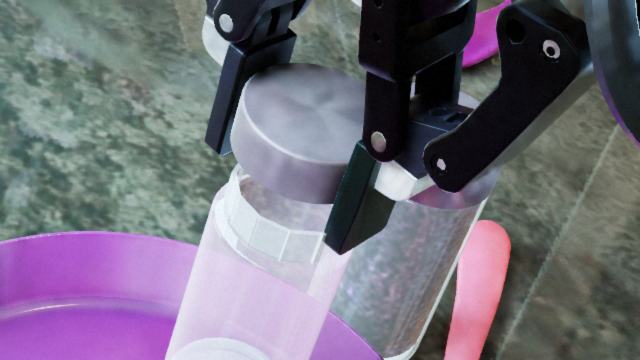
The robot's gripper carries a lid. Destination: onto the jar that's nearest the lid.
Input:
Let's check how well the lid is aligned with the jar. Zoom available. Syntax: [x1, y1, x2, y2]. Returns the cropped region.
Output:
[180, 80, 440, 340]
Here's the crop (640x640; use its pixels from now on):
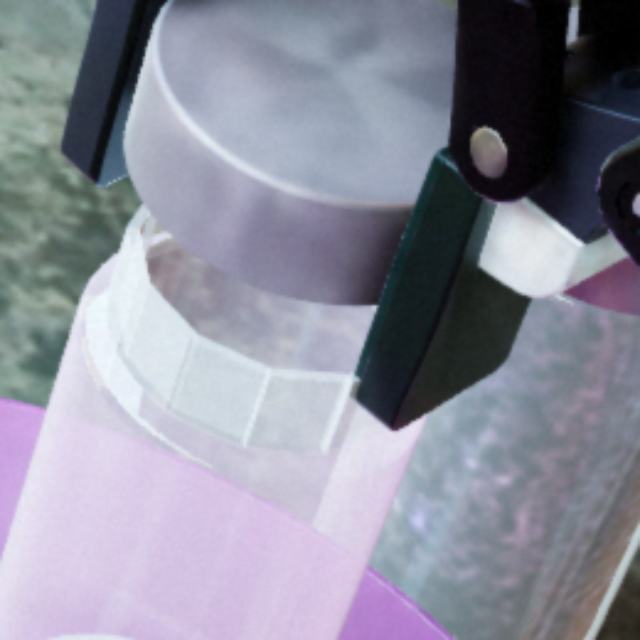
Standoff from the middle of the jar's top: 0.0085 m
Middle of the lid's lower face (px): [308, 176]
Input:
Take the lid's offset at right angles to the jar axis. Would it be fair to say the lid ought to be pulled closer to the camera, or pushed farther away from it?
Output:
pulled
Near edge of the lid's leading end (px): [267, 293]
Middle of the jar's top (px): [286, 267]
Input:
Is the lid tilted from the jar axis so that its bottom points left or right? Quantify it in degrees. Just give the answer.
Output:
1° right
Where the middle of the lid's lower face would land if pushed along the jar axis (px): [289, 230]
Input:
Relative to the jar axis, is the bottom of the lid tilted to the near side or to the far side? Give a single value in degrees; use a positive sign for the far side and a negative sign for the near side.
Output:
+1
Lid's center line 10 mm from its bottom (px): [329, 109]
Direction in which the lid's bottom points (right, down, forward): [-0.24, 0.73, 0.64]
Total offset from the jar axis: 0.0065 m
